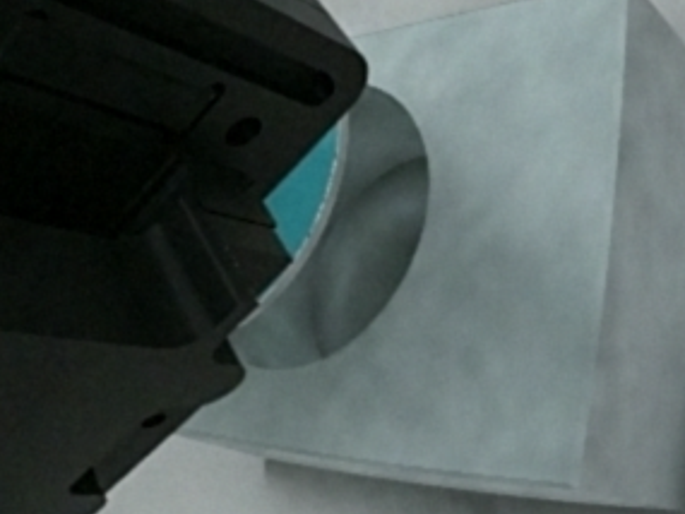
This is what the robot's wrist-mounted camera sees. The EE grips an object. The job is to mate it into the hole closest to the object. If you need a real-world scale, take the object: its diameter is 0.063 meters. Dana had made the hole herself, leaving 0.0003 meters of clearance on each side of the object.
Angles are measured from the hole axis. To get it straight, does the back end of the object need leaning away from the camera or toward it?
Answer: Toward the camera

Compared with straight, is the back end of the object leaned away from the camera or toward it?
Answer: Away from the camera

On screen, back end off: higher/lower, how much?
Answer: Lower, 2°
